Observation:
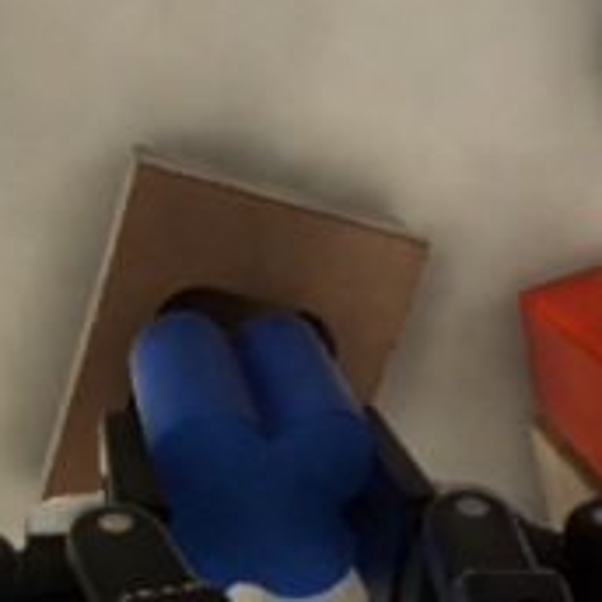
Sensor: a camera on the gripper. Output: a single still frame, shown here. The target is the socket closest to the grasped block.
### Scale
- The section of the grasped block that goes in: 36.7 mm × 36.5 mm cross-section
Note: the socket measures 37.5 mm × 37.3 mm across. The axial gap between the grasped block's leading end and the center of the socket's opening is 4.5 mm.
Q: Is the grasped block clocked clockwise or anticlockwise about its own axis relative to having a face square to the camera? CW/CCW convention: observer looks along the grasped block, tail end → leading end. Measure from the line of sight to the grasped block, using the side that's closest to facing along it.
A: Clockwise
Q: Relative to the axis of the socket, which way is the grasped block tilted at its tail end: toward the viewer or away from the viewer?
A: Away
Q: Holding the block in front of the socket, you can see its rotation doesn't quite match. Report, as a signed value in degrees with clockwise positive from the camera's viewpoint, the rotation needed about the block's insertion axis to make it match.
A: +13 degrees
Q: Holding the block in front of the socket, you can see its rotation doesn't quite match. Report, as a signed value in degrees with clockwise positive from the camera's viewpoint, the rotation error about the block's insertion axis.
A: -13 degrees
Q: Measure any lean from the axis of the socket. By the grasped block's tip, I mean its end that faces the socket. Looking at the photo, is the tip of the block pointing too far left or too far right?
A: It's pointing too far left.
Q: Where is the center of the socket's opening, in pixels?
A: (231, 388)
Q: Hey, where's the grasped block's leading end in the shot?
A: (222, 398)
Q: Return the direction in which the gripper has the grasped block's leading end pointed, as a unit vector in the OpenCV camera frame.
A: [-0.02, -0.35, 0.94]
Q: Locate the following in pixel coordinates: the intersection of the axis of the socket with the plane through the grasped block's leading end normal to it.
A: (233, 397)
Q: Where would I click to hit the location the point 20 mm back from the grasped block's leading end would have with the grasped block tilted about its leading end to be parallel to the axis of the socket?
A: (234, 443)
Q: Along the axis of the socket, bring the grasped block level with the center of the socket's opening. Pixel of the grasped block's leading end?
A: (219, 389)
